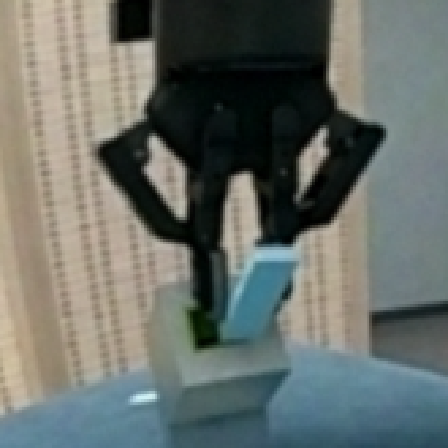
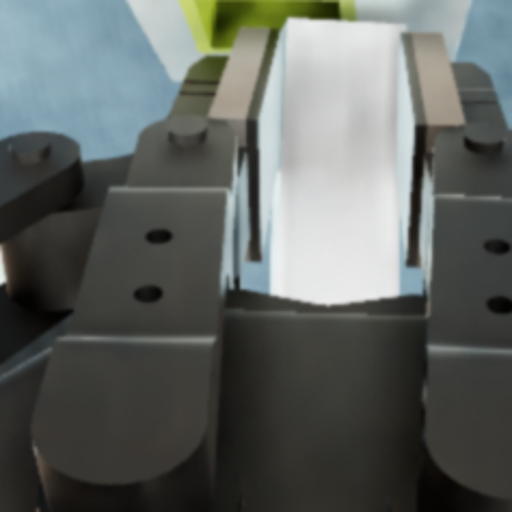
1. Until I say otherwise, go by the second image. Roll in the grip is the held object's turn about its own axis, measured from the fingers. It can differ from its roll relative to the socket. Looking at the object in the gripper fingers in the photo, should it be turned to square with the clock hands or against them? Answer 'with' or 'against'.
against
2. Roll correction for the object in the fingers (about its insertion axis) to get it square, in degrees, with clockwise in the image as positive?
-8.7°
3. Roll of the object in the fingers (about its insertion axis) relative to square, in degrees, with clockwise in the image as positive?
8.7°
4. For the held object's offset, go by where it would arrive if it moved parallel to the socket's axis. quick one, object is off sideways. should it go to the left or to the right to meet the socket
to the left
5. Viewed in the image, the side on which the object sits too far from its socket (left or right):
Right
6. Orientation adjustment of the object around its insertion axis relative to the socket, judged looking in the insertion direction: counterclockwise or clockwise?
counterclockwise
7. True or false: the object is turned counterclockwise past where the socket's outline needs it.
False
